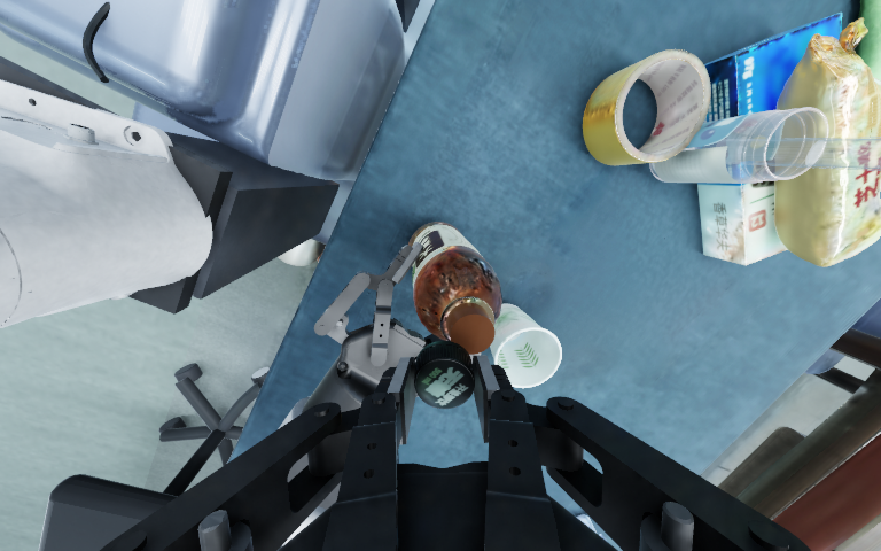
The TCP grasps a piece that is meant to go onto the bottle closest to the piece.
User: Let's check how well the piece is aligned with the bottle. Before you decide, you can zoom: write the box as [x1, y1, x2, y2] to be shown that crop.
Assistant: [340, 270, 520, 450]
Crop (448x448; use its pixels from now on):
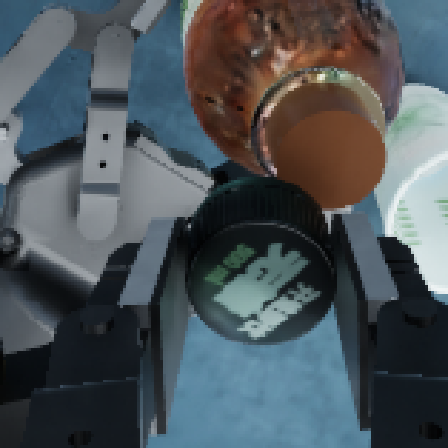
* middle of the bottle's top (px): (331,161)
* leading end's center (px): (259,238)
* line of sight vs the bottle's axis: 31.9 degrees
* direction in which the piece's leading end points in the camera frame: [0.01, -0.29, 0.96]
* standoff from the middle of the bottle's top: 5.9 mm
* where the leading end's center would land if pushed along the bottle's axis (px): (257,222)
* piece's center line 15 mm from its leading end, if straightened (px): (266,284)

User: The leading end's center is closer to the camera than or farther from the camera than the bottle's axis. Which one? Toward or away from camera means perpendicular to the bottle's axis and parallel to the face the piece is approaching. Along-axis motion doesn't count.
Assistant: farther

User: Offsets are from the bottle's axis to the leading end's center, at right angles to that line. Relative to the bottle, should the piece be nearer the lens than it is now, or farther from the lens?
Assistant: Nearer

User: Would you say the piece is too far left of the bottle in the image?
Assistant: Yes

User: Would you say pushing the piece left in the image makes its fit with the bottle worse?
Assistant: Yes

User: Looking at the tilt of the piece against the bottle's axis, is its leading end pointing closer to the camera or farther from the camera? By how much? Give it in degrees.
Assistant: farther, 2.6 degrees
